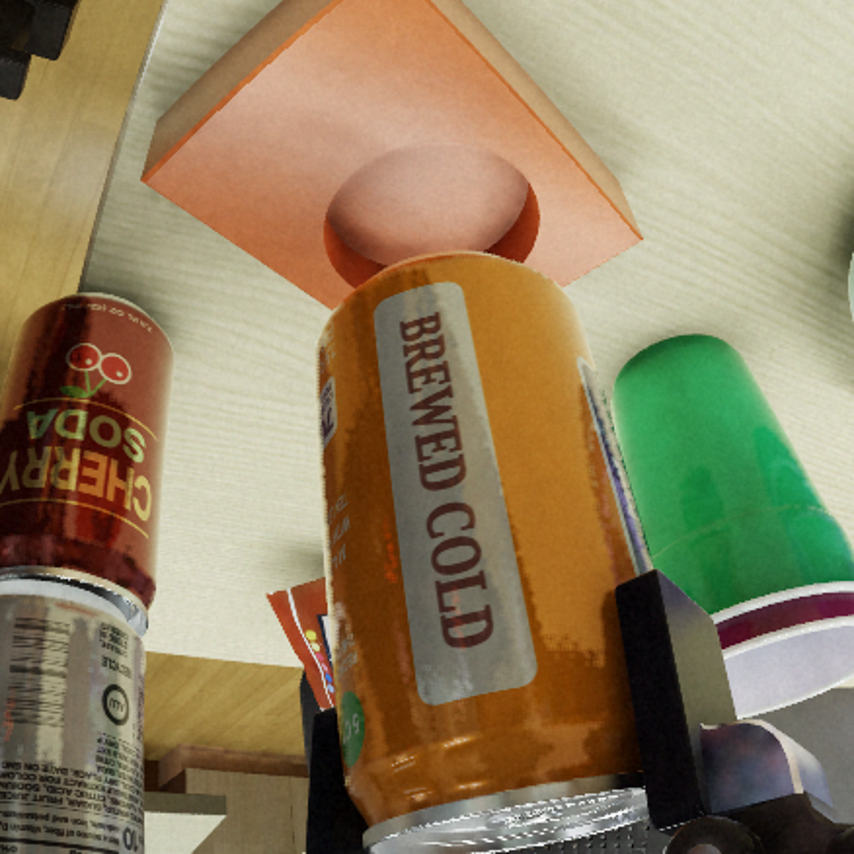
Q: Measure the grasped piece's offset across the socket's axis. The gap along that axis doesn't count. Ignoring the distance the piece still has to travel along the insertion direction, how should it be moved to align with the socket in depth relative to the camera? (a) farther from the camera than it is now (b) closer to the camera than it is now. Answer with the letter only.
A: a

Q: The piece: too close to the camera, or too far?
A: Too close

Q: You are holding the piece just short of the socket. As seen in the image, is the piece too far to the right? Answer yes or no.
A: No
